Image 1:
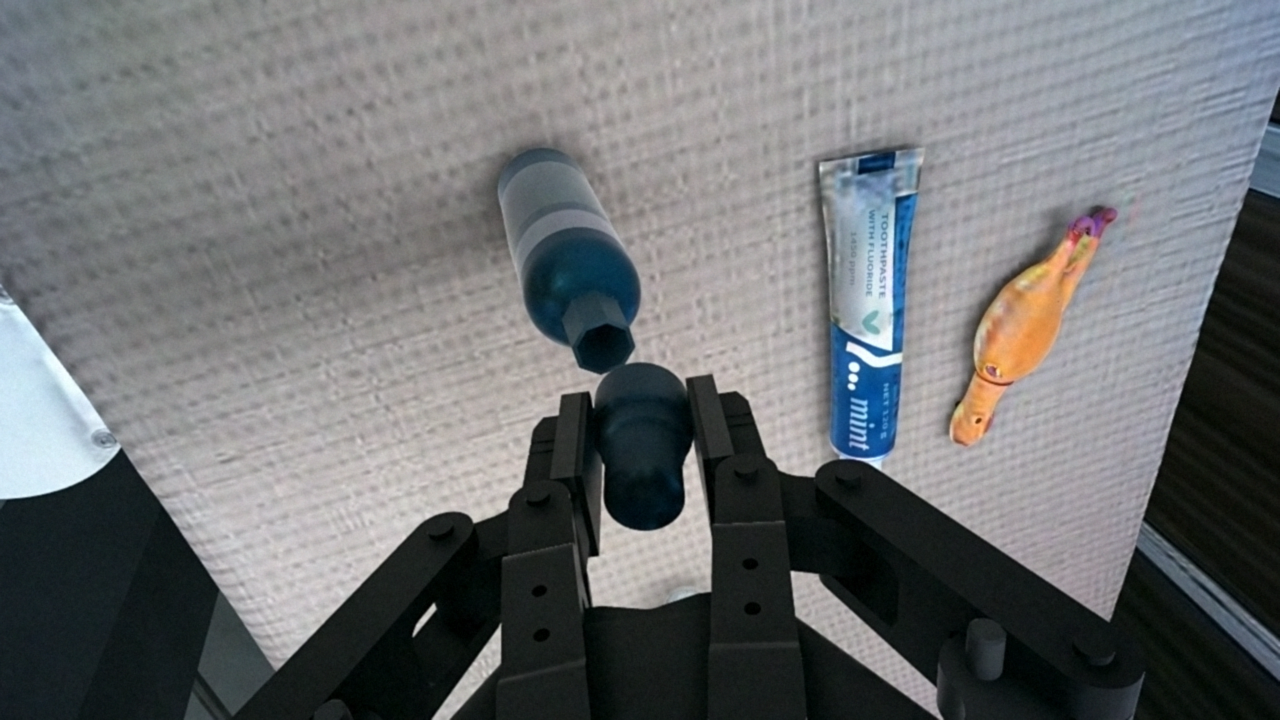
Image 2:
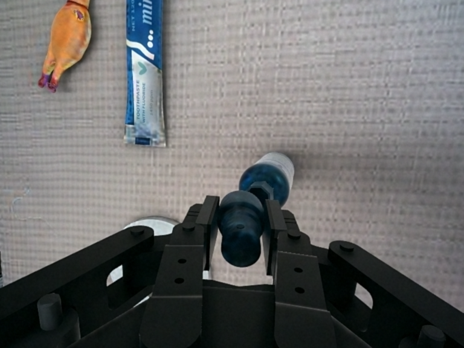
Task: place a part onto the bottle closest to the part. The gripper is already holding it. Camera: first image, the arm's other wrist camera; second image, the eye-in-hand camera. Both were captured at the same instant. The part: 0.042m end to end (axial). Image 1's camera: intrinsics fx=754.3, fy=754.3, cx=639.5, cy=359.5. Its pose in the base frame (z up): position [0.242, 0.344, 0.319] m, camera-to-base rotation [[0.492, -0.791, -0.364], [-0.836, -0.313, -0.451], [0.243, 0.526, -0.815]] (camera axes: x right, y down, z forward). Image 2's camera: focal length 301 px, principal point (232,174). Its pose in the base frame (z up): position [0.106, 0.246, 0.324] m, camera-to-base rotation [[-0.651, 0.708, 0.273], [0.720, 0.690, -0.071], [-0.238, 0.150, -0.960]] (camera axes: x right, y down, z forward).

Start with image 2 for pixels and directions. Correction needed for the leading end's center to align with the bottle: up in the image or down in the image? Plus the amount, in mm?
down, 0.4 mm

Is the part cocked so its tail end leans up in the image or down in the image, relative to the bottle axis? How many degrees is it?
down, 8 deg

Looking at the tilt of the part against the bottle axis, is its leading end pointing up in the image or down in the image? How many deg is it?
up, 8 deg
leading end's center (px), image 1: (641,401)
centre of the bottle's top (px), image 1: (603,347)
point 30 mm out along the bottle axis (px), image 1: (627,406)
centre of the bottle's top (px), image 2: (256,199)
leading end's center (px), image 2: (241,210)
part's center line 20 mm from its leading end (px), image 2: (240,226)
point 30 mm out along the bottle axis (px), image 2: (247,212)
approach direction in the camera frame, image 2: [0.24, -0.15, 0.96]
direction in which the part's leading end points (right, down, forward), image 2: [0.06, -0.28, 0.96]
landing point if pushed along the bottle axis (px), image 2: (250,198)
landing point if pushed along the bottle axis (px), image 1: (617,344)

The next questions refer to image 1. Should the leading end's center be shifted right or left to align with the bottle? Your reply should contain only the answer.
left

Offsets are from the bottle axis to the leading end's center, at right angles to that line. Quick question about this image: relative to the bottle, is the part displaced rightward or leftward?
It's displaced rightward.
